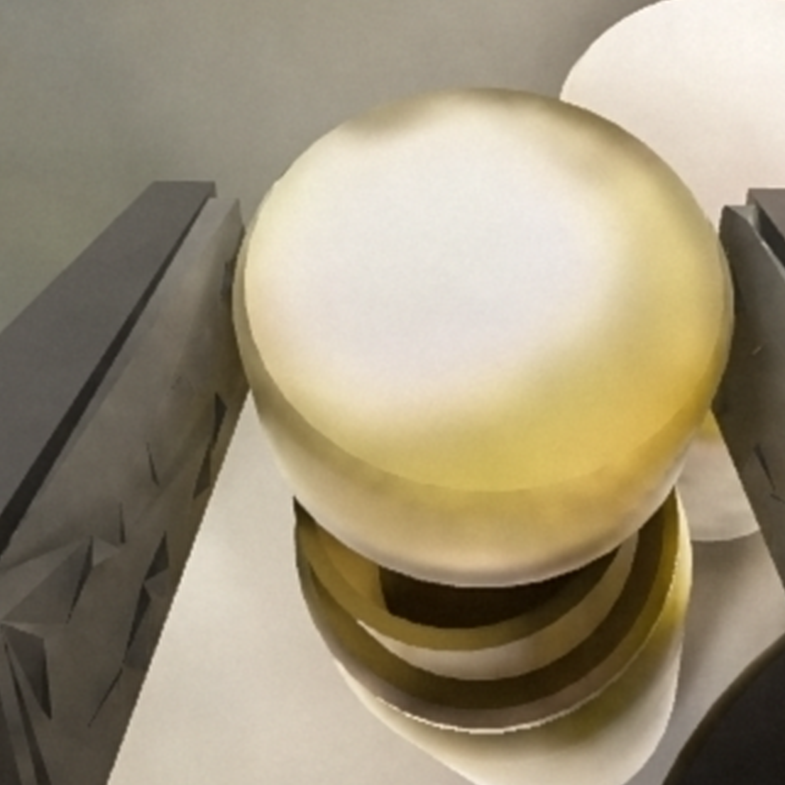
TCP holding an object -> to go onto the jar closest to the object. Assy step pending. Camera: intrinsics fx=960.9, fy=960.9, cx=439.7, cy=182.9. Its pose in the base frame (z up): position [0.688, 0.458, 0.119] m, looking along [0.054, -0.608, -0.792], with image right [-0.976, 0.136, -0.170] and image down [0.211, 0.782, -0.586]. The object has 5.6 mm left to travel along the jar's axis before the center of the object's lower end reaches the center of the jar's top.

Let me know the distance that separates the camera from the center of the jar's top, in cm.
7.5 cm

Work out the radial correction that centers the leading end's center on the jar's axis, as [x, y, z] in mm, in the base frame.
[2.8, 4.6, 0.0]

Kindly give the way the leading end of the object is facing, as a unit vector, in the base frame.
[0.17, 0.01, -0.99]

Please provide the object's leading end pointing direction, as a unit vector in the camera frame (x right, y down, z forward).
[0.00, 0.62, 0.79]

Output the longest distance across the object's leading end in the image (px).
437 px

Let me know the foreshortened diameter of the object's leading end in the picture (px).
395 px

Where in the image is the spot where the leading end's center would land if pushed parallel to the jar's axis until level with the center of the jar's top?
(486, 398)

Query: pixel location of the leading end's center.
(476, 367)

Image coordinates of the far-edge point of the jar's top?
(409, 318)

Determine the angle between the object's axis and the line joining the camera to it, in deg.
27 degrees

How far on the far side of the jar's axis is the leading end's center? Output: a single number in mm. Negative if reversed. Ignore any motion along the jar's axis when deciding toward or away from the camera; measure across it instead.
4.0

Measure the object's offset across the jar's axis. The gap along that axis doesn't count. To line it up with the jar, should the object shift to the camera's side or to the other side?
the camera's side

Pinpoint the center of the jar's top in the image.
(460, 461)

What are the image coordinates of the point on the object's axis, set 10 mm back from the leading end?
(480, 295)

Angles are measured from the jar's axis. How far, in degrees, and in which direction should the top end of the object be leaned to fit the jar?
10° to the left

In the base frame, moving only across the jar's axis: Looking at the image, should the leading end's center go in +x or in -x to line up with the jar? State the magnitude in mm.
+x, 2.8 mm

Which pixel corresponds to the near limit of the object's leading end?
(559, 581)
